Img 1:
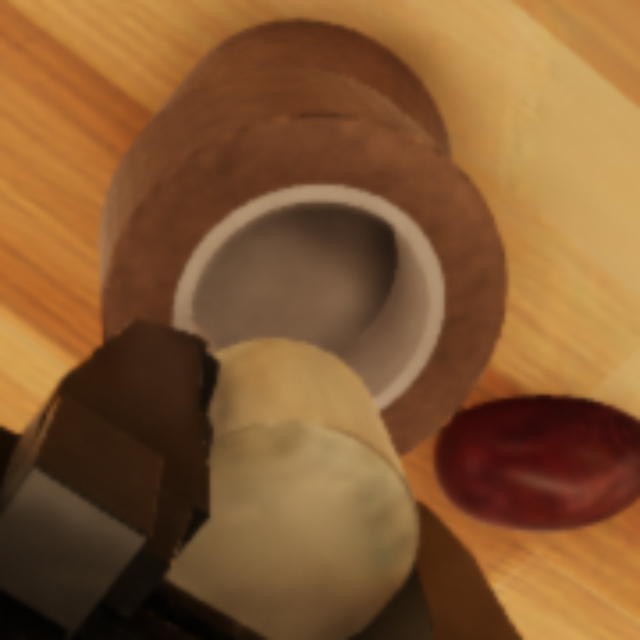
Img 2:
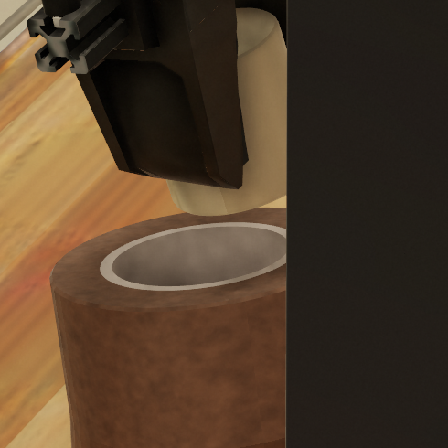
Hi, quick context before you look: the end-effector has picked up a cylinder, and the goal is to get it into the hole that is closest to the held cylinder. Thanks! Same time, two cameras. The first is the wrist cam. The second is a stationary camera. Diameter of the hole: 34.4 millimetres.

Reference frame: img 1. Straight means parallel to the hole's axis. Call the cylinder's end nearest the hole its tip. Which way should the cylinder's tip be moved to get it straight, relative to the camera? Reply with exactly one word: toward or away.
toward
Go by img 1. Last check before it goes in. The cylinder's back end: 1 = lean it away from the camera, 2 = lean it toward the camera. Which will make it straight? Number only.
1
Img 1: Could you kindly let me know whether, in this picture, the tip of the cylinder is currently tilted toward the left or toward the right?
The tip is tilted toward the right.
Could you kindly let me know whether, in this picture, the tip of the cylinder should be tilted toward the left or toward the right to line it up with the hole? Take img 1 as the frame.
The tip should be tilted toward the left.
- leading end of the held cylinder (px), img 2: [246, 181]
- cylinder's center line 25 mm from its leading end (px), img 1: [283, 525]
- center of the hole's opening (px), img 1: [311, 316]
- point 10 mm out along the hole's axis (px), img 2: [193, 206]
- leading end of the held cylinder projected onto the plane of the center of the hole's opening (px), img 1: [253, 383]
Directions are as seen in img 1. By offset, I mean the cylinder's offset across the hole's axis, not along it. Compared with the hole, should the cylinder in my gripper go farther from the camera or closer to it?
It should go closer to the camera.
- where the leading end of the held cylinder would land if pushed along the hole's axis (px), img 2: [257, 260]
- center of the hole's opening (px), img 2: [200, 255]
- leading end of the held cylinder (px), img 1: [270, 441]
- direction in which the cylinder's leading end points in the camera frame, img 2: [0.28, 0.86, 0.42]
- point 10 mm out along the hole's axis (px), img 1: [325, 348]
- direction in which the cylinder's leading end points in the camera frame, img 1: [-0.07, -0.15, 0.99]
